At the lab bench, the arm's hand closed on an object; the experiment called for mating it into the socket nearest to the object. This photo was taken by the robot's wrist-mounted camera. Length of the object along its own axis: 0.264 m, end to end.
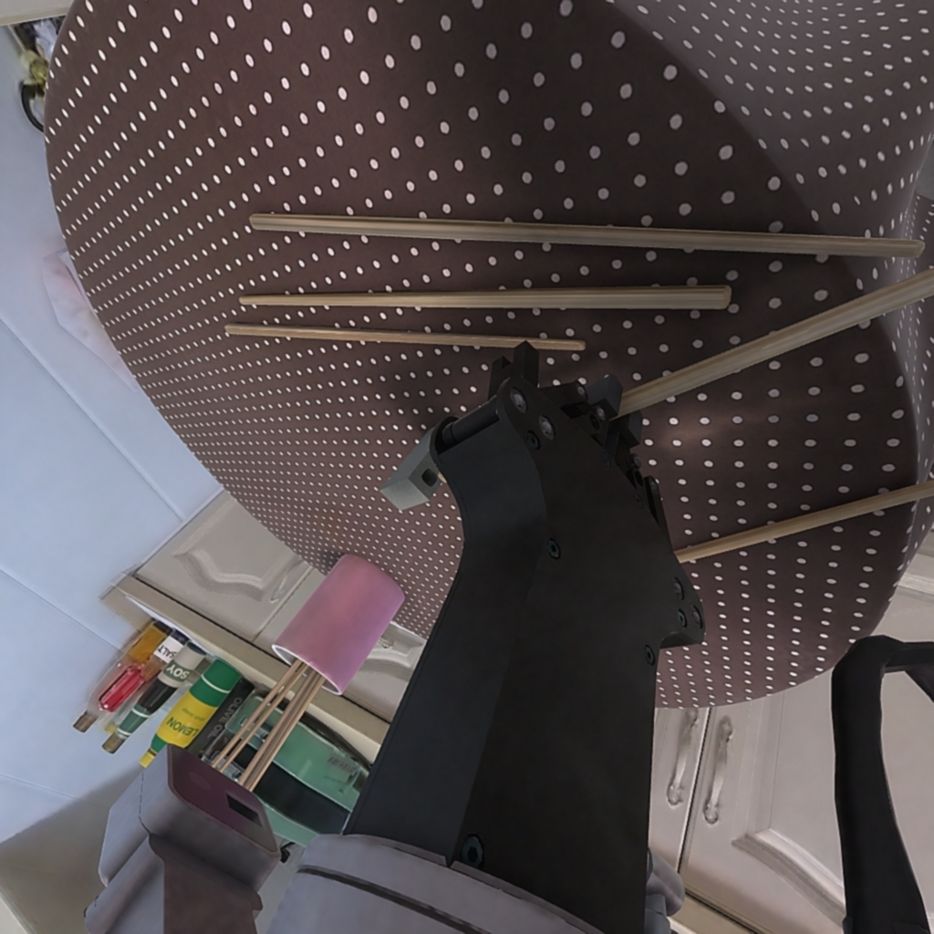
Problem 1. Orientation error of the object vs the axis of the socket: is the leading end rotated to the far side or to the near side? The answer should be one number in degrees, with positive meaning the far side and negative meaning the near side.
-3
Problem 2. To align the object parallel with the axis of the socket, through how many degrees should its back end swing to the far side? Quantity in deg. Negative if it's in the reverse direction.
-3
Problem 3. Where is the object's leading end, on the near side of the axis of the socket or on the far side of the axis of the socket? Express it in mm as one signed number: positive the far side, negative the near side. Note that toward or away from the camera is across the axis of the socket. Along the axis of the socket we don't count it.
-2.0
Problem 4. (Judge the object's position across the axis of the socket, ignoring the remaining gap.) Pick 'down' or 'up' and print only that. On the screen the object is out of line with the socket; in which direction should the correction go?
up
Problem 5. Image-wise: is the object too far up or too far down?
Too far down
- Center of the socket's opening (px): [429, 477]
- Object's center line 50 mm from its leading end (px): [513, 447]
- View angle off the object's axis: 40 degrees
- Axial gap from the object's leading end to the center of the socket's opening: 13.9 mm
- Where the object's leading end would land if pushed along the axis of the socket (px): [427, 481]
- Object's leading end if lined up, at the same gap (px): [444, 471]
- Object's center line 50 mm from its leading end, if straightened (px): [509, 449]
